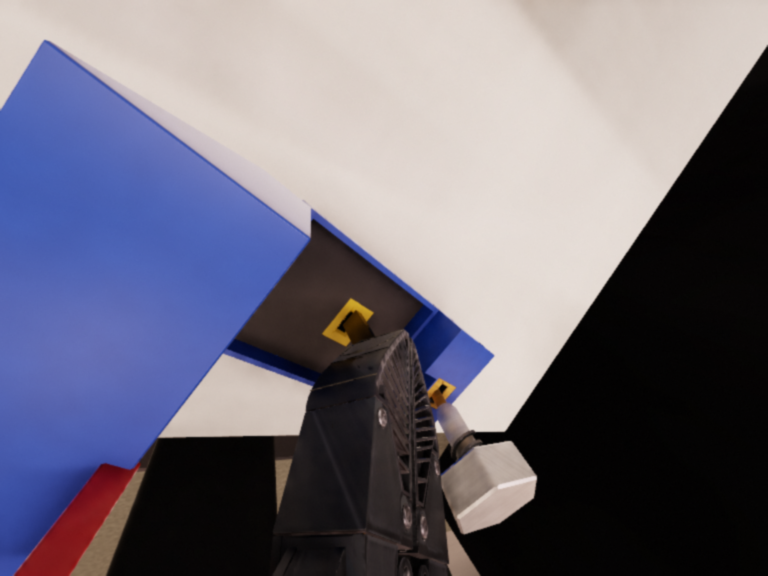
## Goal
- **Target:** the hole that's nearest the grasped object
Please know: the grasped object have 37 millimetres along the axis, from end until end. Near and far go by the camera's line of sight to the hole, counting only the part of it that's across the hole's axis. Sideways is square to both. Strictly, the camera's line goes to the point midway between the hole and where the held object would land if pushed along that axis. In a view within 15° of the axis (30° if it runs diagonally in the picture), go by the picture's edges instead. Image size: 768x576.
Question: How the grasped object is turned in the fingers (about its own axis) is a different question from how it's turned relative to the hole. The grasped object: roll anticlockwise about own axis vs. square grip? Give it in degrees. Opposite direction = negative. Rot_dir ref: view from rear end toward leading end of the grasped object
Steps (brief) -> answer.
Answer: Across its leading end, its midline runs from (345, 326) to (358, 311)
Square in the fingers, that would run from (343, 325) to (360, 312)
So it's rolled about 14° anticlockwise
So: 14
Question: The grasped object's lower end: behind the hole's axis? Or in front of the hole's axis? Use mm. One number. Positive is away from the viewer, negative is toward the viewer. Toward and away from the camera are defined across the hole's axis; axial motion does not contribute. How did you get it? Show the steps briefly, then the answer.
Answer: Leading end at (352, 319), hole at (348, 323)
Gap along the axis ≈ 0.7 mm
Pushed straight in, it lands at (351, 318)
Its miss has a component of 2.7 px toward the viewer
Scale that way ≈ 1.47 px/mm
Offset = 2.7 / 1.47 = 1.8 mm
So: -1.8
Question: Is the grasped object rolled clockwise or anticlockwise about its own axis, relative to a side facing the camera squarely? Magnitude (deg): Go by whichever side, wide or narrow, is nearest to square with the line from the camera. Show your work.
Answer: Across its leading end, its midline runs from (345, 326) to (358, 311)
Square to the camera, that would run from (342, 324) to (361, 314)
So it's rolled about 24° anticlockwise
So: 24° anticlockwise
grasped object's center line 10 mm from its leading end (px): (357, 328)
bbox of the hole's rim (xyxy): [335, 310, 361, 335]
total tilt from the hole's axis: 1°
